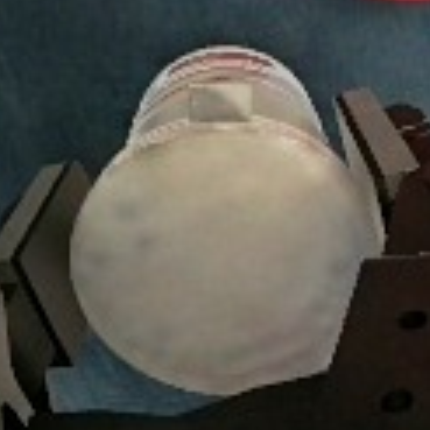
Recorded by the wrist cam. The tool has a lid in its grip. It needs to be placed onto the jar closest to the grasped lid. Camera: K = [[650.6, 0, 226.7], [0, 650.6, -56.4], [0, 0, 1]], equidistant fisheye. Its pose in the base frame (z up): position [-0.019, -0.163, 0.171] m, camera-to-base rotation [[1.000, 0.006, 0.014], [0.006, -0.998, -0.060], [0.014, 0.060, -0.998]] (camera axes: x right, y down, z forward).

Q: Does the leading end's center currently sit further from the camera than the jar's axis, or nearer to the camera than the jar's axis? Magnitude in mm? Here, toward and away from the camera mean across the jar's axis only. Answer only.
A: 0.9 mm nearer
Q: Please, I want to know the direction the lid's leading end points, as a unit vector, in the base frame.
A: [0.05, -0.06, -1.00]
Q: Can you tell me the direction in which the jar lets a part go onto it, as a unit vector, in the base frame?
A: [0.00, 0.00, -1.00]
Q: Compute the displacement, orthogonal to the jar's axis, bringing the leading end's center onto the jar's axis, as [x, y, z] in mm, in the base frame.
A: [0.5, -0.9, 0.0]
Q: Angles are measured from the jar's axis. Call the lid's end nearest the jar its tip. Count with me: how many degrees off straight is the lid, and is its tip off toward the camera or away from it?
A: 4 degrees, away from the camera.
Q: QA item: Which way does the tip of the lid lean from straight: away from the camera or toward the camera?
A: The tip leans 4° away from the camera.
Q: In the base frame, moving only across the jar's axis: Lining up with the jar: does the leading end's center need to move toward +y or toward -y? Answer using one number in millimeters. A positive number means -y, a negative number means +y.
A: 0.9
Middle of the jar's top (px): [228, 198]
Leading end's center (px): [227, 250]
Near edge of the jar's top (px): [225, 89]
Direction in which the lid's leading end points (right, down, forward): [0.04, 0.00, 1.00]
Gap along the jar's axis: 23.9 mm
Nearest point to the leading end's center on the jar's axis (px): [230, 254]
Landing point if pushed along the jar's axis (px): [226, 194]
